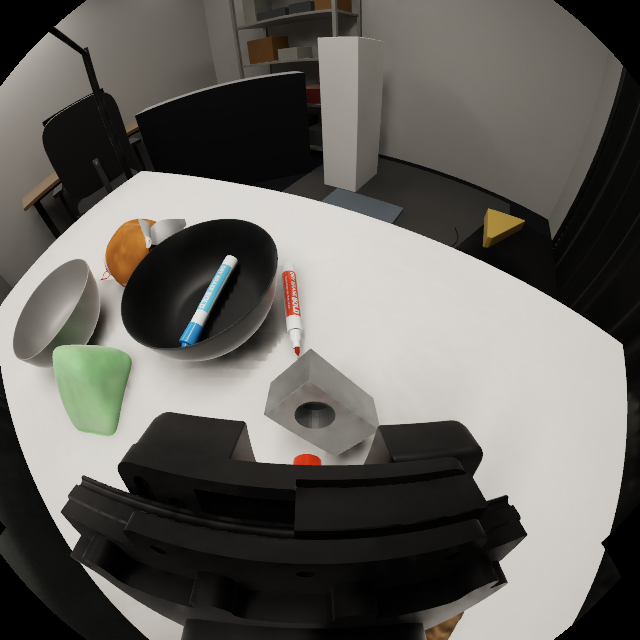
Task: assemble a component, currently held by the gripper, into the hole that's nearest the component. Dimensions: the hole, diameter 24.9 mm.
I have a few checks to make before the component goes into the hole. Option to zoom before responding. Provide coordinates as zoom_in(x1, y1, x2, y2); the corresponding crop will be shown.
zoom_in(210, 360, 340, 490)
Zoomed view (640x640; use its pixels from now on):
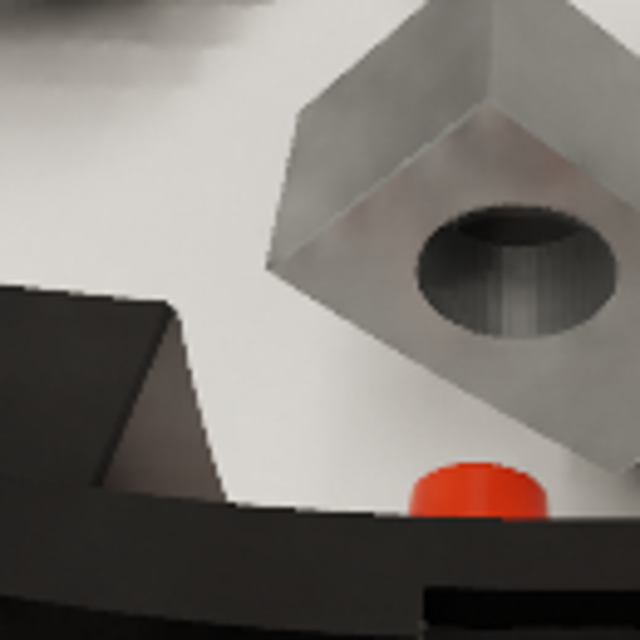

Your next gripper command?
Shift the component 3.9 mm to the right and 17.7 mm toward the viewer. Then guide it straight in.
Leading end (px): (479, 498)
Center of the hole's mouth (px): (516, 275)
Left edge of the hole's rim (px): (415, 272)
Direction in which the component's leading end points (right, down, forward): [0.00, -0.46, 0.89]
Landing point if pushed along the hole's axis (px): (484, 363)
